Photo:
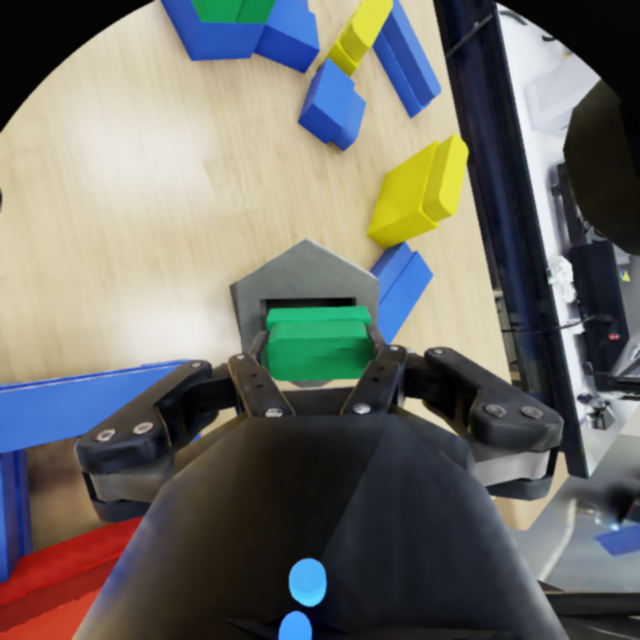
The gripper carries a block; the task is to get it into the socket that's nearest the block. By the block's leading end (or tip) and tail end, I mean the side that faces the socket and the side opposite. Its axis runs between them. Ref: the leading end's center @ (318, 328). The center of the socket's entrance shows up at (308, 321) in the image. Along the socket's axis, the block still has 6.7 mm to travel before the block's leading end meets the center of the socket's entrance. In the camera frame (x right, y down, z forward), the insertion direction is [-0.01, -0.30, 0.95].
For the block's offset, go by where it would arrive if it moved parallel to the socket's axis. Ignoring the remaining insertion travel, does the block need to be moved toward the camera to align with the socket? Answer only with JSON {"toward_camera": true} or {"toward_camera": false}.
{"toward_camera": true}
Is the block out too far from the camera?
Yes
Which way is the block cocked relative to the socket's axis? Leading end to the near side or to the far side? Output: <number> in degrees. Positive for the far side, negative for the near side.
-7
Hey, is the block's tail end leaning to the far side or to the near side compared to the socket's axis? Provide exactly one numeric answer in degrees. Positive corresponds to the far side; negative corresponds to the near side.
7
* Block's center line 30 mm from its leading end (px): (319, 351)
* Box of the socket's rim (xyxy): [259, 297, 356, 345]
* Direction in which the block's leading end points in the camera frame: [-0.02, -0.41, 0.91]
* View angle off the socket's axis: 18°
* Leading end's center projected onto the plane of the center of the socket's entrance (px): (318, 325)
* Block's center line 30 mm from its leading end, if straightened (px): (319, 345)
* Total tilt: 7°
